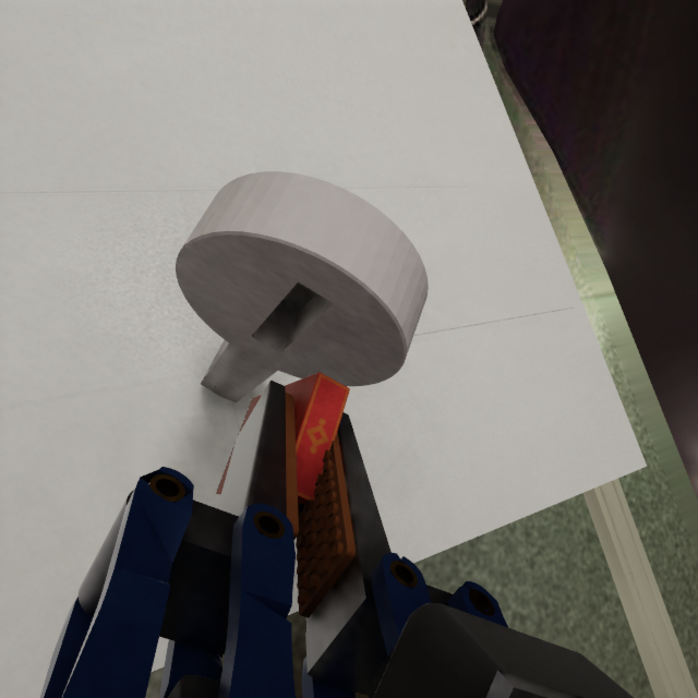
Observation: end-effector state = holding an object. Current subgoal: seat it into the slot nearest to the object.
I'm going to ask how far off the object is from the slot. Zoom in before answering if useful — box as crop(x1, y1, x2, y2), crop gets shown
crop(210, 250, 470, 510)
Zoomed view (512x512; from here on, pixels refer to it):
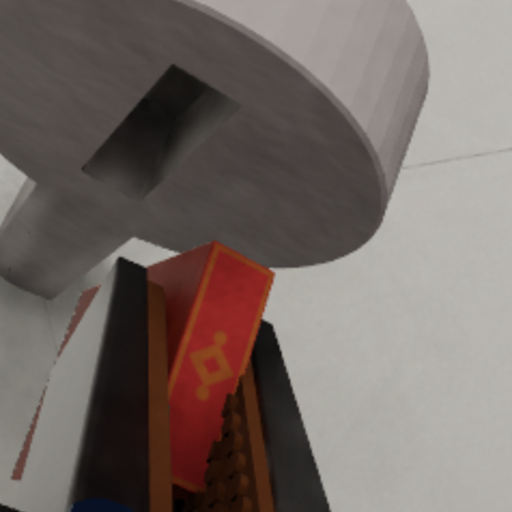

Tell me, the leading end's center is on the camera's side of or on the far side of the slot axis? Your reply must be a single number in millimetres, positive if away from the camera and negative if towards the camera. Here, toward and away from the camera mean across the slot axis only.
0.4

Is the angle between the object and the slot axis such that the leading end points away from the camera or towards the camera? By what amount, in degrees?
Towards, 2°

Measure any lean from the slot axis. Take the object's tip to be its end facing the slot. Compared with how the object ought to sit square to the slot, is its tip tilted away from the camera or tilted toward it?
Toward it

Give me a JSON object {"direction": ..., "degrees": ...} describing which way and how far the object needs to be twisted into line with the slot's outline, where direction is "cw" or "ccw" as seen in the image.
{"direction": "ccw", "degrees": 9}

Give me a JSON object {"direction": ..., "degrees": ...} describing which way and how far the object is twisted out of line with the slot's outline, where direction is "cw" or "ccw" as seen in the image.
{"direction": "cw", "degrees": 9}
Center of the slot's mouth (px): (153, 141)
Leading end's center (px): (169, 282)
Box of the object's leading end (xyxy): [79, 239, 277, 317]
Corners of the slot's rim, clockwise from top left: (172, 63), (243, 105), (138, 203), (79, 170)
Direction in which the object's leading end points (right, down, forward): [0.27, -0.86, 0.43]
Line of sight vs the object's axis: 70°
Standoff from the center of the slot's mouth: 20.6 mm
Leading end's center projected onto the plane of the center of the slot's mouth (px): (218, 172)
